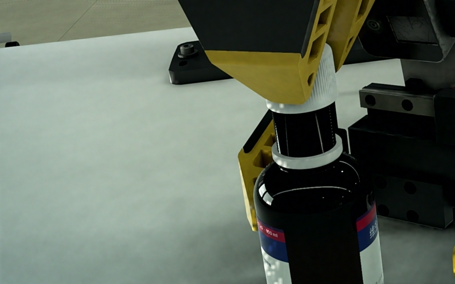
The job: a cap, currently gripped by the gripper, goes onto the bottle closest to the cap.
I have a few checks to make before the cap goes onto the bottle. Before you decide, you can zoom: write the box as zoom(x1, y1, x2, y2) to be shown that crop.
zoom(240, 50, 350, 160)
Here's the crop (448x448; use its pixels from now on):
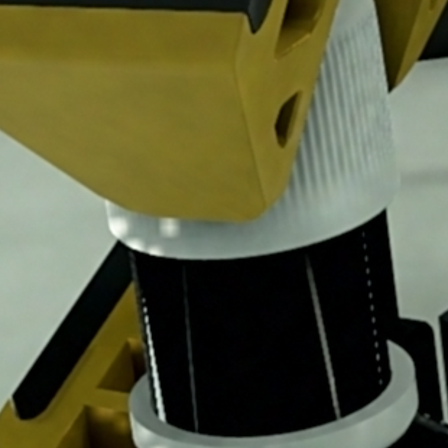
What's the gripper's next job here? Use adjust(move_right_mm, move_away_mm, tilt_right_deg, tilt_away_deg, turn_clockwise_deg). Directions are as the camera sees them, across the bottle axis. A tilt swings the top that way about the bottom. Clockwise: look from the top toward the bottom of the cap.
adjust(-0.8, 3.5, 1, 0, 0)
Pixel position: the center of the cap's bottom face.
[254, 202]
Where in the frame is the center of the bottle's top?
[247, 213]
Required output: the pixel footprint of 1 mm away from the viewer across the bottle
3.8
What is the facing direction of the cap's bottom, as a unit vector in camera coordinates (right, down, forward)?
[0.17, 0.91, 0.38]
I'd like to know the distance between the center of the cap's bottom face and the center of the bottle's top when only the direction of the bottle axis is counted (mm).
2.3 mm
